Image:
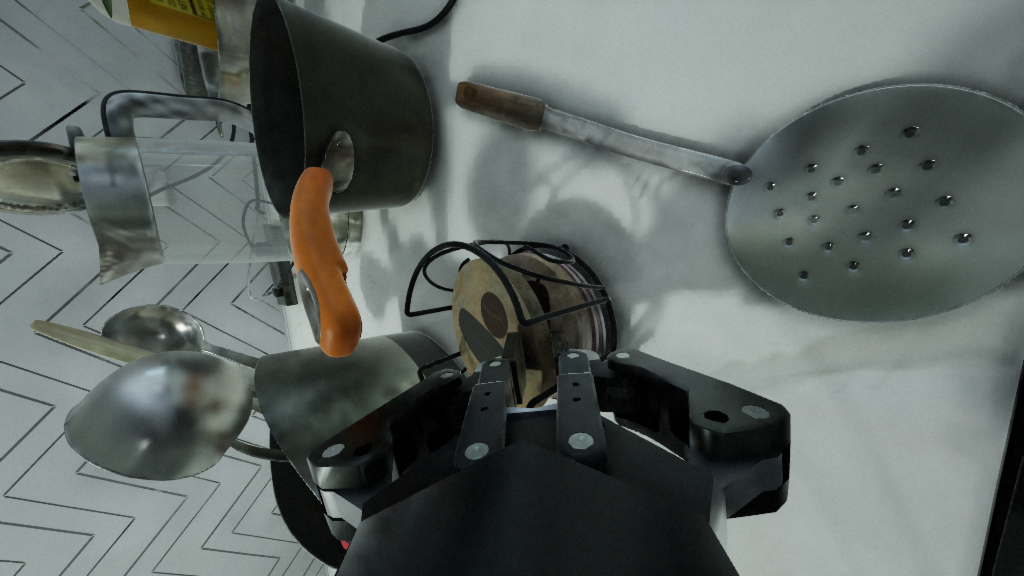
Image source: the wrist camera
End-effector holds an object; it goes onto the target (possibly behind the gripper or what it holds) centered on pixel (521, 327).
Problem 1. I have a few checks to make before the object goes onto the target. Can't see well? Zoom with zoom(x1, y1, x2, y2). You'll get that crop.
zoom(380, 220, 650, 490)
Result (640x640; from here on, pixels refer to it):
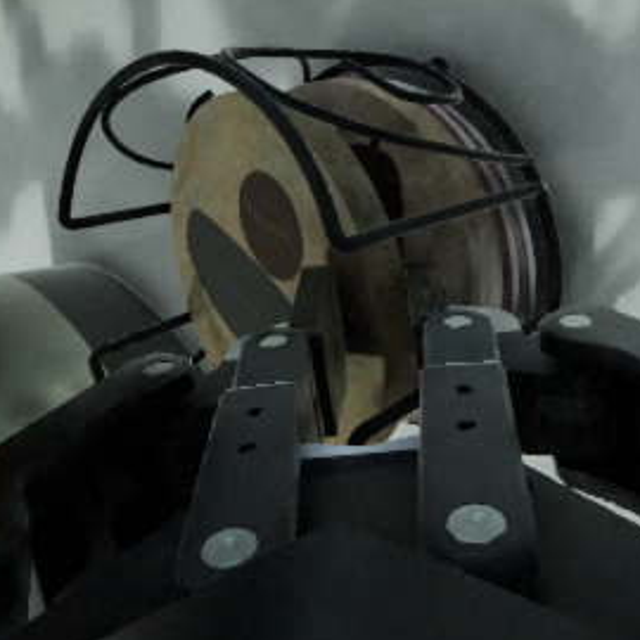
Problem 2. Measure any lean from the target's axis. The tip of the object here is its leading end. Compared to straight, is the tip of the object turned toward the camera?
Yes
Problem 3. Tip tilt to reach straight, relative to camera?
9° away from the camera.
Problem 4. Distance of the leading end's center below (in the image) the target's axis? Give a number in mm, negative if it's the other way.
1
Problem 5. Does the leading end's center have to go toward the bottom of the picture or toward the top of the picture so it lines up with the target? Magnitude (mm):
Up, 1 mm
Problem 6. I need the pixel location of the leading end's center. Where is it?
(288, 272)
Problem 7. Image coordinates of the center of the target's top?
(335, 254)
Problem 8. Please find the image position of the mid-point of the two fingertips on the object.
(375, 301)
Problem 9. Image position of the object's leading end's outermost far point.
(212, 298)
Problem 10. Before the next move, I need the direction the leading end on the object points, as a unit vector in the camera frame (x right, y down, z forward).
[0.81, -0.20, 0.56]
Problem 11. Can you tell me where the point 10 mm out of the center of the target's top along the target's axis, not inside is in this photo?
(309, 263)
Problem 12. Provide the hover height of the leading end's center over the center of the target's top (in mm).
18 mm
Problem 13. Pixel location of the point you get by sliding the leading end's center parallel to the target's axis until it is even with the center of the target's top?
(335, 257)
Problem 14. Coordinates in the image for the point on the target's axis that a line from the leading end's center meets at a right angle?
(288, 270)
